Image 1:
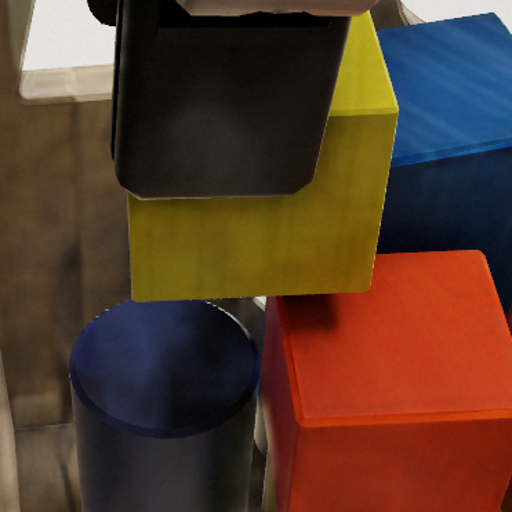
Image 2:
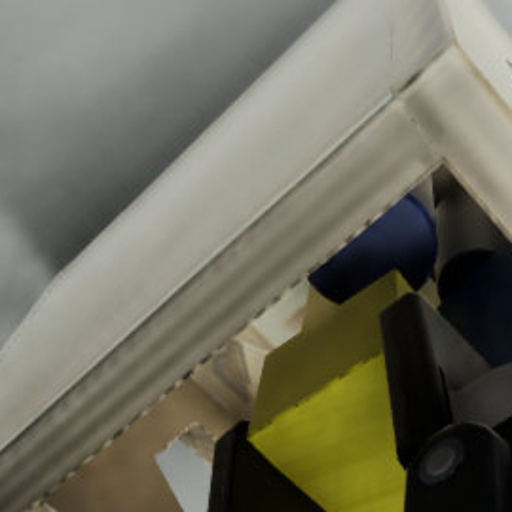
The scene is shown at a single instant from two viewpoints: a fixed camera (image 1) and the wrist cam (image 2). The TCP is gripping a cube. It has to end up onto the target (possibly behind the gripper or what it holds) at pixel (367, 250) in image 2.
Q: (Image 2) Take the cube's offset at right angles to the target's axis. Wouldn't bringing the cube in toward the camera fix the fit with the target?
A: Yes
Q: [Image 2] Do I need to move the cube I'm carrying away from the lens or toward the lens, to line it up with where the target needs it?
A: I need to move it toward the lens.
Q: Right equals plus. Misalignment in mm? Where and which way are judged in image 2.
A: 2.8 mm
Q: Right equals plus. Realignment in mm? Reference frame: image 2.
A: -2.8 mm
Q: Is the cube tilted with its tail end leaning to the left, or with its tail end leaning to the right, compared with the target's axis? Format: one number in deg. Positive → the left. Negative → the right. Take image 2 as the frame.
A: -1
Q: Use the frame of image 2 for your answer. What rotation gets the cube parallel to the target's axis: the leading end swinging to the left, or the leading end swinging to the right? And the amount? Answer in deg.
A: 1 degree right
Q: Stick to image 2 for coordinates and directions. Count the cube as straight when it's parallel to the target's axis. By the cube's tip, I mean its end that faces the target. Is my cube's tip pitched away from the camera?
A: Yes.
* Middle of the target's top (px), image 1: (164, 358)
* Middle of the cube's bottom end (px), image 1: (240, 221)
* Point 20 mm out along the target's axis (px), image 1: (164, 263)
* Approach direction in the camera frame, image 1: [0.01, 0.66, 0.75]
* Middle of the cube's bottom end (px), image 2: (376, 370)
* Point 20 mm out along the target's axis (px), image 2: (364, 292)
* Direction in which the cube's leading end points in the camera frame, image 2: [0.06, -0.49, 0.87]
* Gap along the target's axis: 31.3 mm
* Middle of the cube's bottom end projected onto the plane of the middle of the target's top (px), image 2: (378, 295)
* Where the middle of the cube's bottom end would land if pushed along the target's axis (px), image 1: (230, 376)
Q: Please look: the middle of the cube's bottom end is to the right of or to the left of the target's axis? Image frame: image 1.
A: Right
